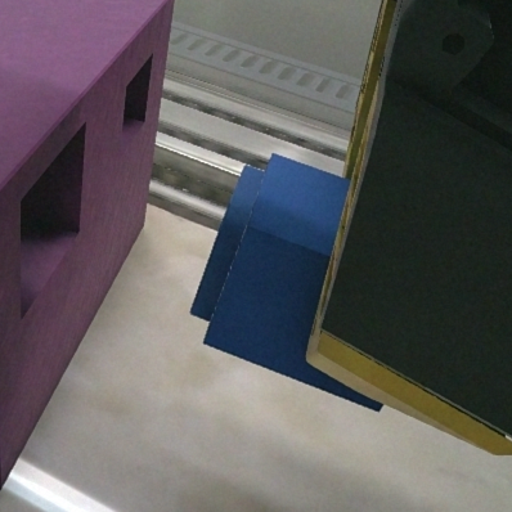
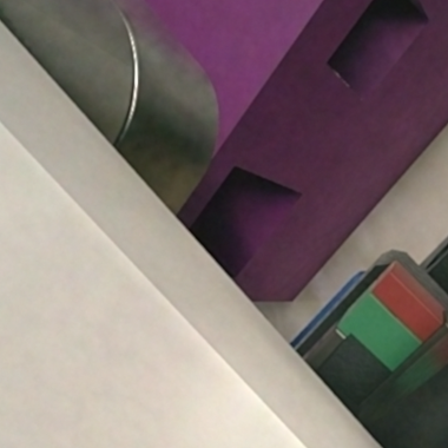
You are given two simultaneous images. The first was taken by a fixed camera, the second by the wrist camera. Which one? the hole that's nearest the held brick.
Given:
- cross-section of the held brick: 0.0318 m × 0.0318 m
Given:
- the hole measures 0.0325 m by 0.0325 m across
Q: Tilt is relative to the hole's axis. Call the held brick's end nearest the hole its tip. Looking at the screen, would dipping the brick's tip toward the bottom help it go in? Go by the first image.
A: Yes
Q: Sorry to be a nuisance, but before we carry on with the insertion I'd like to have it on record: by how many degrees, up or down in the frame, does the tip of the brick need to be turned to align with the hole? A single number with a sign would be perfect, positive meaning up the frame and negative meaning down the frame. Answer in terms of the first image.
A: -4°
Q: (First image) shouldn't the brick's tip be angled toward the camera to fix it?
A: no
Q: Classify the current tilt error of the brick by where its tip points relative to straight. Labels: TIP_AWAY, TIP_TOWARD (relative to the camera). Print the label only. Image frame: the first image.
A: TIP_TOWARD
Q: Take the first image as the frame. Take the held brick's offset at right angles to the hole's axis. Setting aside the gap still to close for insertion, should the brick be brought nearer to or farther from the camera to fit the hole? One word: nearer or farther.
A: nearer
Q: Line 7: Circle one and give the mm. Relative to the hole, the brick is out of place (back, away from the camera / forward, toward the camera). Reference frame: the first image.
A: Back, away from the camera, 4.1 mm
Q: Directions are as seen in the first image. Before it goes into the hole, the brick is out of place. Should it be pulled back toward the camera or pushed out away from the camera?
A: Pulled back
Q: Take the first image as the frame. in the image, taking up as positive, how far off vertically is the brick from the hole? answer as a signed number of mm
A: +6.0 mm
